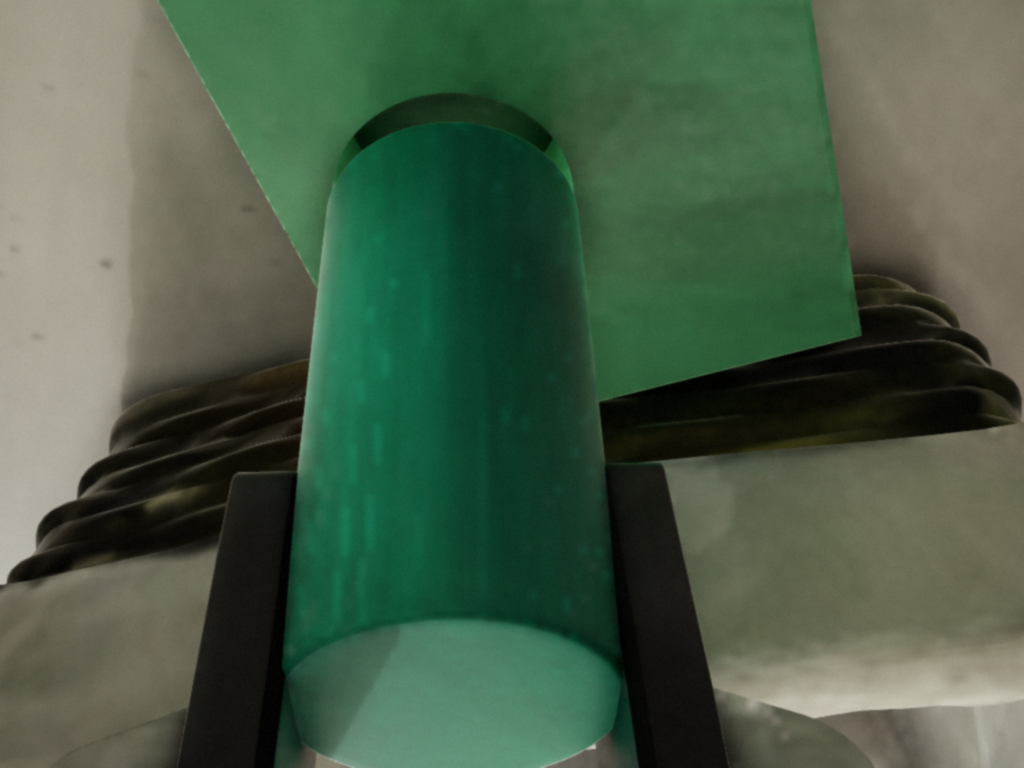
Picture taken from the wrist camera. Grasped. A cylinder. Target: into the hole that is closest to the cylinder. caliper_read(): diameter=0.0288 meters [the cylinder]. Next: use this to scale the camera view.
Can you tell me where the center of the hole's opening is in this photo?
(453, 200)
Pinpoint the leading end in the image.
(453, 223)
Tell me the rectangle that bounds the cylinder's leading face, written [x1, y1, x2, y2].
[327, 119, 578, 313]
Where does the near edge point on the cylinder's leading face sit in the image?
(453, 119)
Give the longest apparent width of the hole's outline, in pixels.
241 px
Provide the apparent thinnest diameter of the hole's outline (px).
201 px
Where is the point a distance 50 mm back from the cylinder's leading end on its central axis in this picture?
(452, 601)
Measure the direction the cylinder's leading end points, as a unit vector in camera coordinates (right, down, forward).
[-0.03, -0.74, 0.67]
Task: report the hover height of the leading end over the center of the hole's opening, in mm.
11 mm
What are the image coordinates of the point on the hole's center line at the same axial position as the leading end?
(453, 256)
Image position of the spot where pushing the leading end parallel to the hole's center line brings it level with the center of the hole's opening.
(453, 169)
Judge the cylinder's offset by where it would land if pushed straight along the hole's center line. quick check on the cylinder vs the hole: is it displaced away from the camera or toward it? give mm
toward the camera, 5 mm
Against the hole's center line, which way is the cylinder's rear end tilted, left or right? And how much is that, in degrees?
0 degrees
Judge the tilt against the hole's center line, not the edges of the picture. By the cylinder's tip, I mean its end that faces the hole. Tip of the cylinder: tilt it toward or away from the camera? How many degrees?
Away, 5°
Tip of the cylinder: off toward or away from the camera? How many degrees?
Toward, 5°
